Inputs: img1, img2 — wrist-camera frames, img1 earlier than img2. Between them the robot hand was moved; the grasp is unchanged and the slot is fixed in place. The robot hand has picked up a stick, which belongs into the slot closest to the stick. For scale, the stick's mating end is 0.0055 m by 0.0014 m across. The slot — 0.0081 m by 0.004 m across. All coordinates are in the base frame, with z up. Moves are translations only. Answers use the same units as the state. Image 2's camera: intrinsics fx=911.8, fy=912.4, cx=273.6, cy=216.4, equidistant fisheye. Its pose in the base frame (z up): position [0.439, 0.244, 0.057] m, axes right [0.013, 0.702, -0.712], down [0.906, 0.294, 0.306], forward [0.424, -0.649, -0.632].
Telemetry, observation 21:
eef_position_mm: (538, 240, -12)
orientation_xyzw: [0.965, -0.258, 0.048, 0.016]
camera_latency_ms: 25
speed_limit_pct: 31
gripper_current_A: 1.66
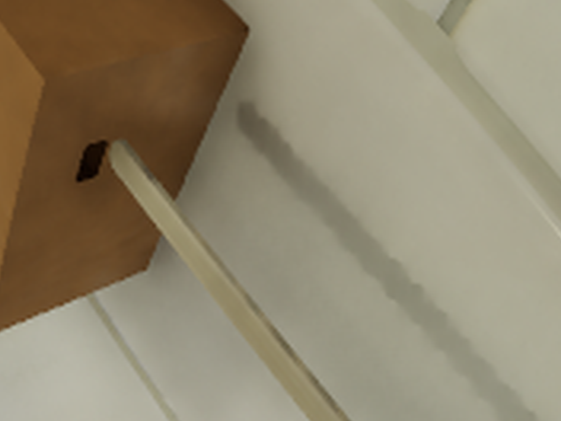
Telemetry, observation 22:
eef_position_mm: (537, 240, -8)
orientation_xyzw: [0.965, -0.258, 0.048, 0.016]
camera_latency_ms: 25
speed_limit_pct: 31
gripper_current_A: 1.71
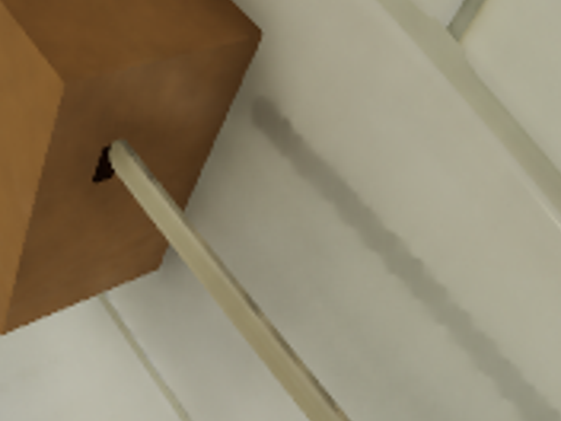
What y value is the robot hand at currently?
240
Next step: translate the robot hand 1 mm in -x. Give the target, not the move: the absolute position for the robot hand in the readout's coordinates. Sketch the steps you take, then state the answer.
Now at (537, 240, -8)
Move by (-1, 0, 0)
x: 537 - 1 = 536
y: 240 + 0 = 240
z: -8 + 0 = -8
=> (536, 240, -8)
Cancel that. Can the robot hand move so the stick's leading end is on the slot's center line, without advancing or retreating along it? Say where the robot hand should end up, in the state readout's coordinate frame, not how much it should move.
(544, 236, -11)
